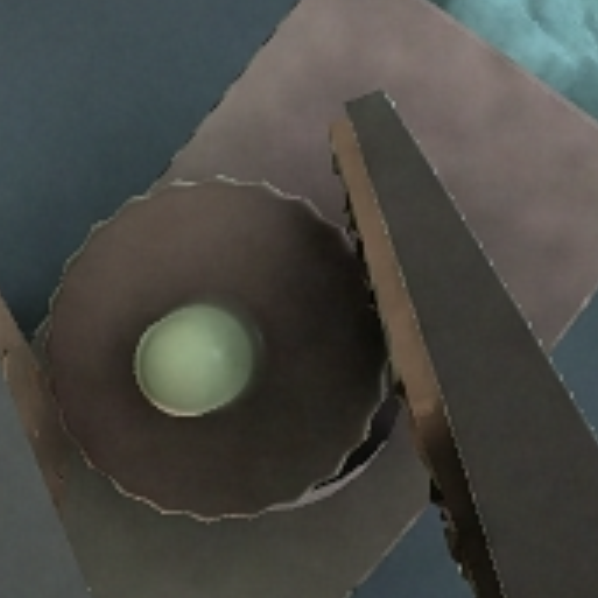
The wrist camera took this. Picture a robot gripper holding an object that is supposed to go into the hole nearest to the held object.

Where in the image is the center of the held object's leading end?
(224, 345)

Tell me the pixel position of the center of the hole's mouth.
(259, 366)

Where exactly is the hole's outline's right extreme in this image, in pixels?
(407, 364)

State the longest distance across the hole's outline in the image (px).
291 px

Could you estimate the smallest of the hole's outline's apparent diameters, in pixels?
288 px

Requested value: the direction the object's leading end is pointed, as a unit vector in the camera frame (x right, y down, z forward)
[0.18, 0.17, 0.97]

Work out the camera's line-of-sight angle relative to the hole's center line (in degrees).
10°

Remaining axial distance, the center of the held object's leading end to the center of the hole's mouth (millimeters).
Unclear from nearly end-on: roughly 17 to 32 mm. A look from the side would help.

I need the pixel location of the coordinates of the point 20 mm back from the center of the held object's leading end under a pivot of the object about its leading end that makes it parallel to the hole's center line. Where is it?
(180, 345)

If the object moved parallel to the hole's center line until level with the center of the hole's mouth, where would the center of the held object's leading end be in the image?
(256, 344)

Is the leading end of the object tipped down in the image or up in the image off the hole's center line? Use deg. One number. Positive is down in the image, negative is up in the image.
-4

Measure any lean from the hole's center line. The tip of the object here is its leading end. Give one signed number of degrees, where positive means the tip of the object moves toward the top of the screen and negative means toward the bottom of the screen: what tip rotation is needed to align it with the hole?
-4

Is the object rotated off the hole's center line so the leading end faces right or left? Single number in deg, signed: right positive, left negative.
-2

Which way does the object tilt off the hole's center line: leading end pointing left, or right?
Left

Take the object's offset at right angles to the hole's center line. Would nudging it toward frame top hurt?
Yes

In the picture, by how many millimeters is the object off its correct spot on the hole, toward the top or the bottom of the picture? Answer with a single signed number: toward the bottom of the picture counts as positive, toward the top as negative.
-2.8 mm
